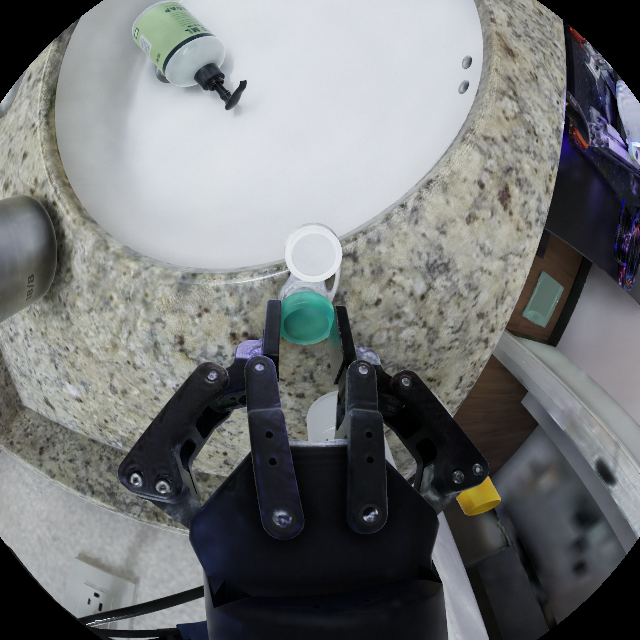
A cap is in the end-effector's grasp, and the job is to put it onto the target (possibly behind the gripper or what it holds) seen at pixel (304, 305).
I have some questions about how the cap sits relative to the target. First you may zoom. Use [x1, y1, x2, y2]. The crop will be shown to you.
[260, 250, 360, 350]
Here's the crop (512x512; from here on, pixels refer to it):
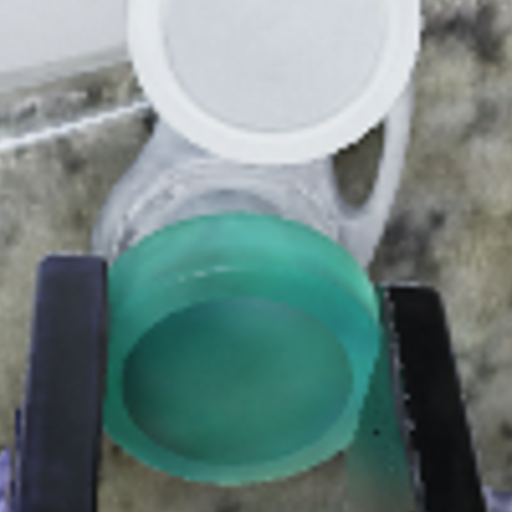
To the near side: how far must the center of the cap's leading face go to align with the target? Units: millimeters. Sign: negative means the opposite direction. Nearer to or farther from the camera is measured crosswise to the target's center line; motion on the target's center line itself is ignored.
-0.1
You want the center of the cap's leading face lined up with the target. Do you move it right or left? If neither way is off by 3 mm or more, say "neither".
neither
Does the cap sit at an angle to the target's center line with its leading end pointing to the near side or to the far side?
Near side
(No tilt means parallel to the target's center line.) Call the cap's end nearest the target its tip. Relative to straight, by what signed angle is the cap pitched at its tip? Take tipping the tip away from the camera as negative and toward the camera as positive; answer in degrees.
+16.1°
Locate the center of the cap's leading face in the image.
[233, 326]
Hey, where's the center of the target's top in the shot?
[229, 285]
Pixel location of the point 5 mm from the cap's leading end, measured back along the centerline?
[235, 358]
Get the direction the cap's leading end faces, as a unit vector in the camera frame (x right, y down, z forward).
[-0.08, -0.68, 0.73]
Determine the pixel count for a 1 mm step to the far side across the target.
8.1
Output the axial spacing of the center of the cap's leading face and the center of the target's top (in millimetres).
11.2 mm
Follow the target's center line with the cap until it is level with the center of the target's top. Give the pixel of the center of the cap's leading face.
[229, 285]
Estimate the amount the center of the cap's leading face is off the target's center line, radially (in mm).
0.1 mm
